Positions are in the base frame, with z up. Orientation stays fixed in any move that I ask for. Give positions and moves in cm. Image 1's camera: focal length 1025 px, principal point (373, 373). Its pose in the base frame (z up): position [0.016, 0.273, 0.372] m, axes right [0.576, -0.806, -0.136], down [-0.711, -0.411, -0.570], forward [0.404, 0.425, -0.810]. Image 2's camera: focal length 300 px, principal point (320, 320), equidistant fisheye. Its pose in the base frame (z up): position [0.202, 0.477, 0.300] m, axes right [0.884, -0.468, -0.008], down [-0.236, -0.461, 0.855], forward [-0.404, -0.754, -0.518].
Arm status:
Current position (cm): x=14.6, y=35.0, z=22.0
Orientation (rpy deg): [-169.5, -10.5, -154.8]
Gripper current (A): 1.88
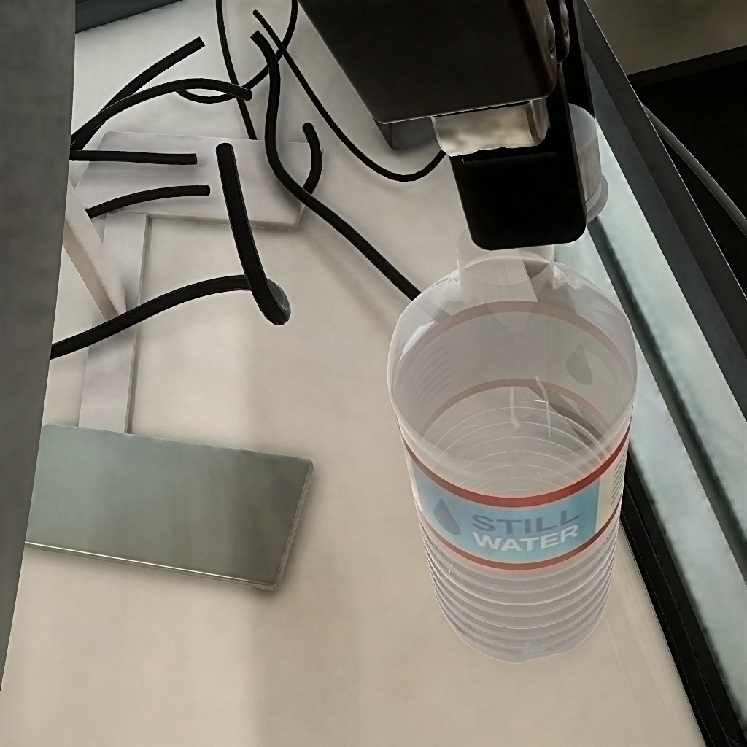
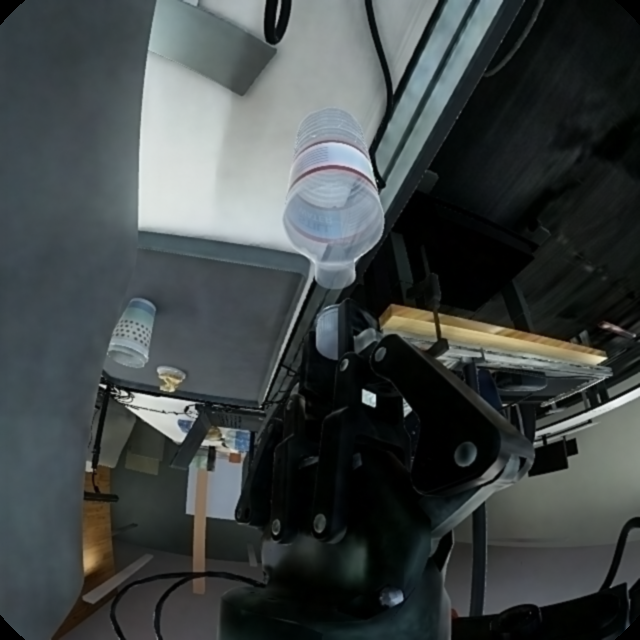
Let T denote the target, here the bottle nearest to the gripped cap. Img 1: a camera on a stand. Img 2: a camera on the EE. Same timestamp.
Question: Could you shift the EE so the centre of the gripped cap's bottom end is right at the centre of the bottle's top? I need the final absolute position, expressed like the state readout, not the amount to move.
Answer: x=14.9, y=36.1, z=18.5
